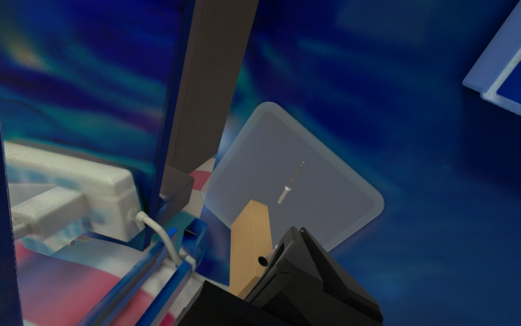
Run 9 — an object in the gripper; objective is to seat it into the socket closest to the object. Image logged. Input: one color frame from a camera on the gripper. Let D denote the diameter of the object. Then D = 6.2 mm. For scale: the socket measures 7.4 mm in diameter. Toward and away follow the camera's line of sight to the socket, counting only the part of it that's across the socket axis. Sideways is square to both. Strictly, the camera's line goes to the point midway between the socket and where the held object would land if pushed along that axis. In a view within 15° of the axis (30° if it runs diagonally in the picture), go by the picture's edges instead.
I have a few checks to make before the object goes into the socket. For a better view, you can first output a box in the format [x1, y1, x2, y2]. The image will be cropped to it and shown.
[200, 200, 300, 300]
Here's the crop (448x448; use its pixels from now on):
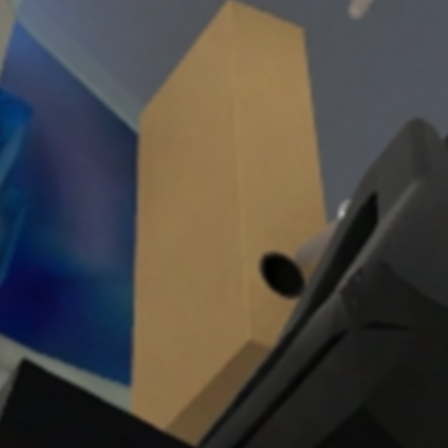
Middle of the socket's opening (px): (282,275)
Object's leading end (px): (299,259)
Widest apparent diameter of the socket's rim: 45 px
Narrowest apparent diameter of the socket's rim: 29 px
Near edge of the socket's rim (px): (272,286)
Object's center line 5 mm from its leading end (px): (315,248)
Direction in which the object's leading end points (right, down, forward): [-0.49, 0.59, 0.65]
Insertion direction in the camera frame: [-0.52, 0.72, 0.46]
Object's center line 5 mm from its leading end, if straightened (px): (316,242)
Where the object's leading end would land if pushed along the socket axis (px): (292,267)
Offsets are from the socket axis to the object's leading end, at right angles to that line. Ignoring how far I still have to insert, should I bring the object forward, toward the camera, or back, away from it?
I should bring it forward.
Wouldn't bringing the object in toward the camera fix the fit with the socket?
Yes
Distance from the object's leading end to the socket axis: 3.1 mm
